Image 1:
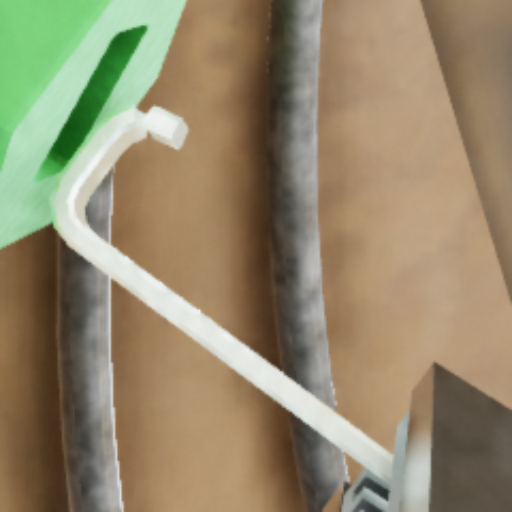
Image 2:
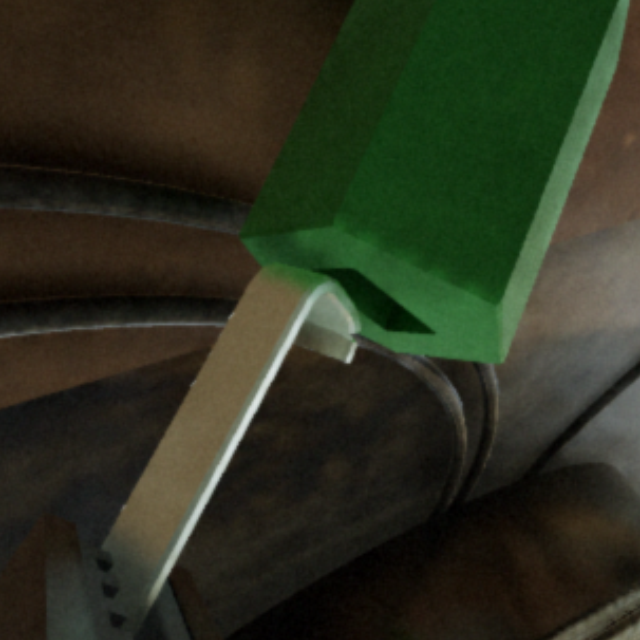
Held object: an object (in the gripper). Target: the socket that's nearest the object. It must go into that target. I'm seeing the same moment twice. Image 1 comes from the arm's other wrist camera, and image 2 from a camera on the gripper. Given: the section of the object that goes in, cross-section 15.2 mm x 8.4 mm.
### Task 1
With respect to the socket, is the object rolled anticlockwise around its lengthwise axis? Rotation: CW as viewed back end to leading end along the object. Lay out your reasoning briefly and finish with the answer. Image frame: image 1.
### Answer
Across its leading end, its midline runs from (44, 207) to (123, 100)
Matched to the socket, that would run from (50, 205) to (118, 100)
So it's rolled about 21° clockwise
=> no
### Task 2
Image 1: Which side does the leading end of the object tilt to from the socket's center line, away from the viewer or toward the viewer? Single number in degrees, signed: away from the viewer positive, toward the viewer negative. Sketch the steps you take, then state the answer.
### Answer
If it were straight, the object would be seen about 77° from end-on
It's seen about 80° from end-on
Its back end leans 80 - 77 = 3° away from the viewer, so its leading end points toward the viewer
=> -3
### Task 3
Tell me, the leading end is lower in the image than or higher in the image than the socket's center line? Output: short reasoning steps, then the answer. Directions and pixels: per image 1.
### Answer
Leading end at (84, 153), socket at (91, 103)
Gap along the axis ≈ 0.9 mm
Pushed straight in, it lands at (75, 147)
Its miss has a component of 45.5 px toward the bottom of the picture
Scale that way ≈ 11.06 px/mm
Offset = 45.5 / 11.06 = 4.1 mm
=> lower
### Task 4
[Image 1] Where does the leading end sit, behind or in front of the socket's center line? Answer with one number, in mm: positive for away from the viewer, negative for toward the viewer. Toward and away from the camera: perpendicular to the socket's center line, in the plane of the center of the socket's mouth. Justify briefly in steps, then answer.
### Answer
Image 1: leading end at (84, 153), socket at (91, 103)
Image 2: leading end at (321, 287), socket at (371, 302)
Let g be the gap along the axis, d the offset away from image 1's camera, and s the offset downward in image 1
s ≈ 4.1 mm
In image 1 it looks 2.0 mm out along the axis: 0.97 g + 0.23 d = 2.0
In image 2 it looks -6.2 mm across the axis (right is positive): -0.85 d - 0.53 s = -6.2
Solving: g = 0.9 mm, d = 4.7 mm
=> 4.7
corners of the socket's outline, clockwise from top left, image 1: (115, 33), (151, 22), (68, 168), (29, 185)
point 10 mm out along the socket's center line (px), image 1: (182, 164)
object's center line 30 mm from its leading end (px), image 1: (351, 350)
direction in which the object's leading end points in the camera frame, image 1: [-0.79, -0.58, 0.18]
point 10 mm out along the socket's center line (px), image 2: (339, 376)
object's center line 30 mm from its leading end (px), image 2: (200, 514)
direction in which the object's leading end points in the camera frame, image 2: [0.46, -0.87, 0.19]
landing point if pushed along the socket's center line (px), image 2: (324, 280)
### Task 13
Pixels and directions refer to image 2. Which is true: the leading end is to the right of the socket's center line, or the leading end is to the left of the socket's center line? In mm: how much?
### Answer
left, 6.3 mm
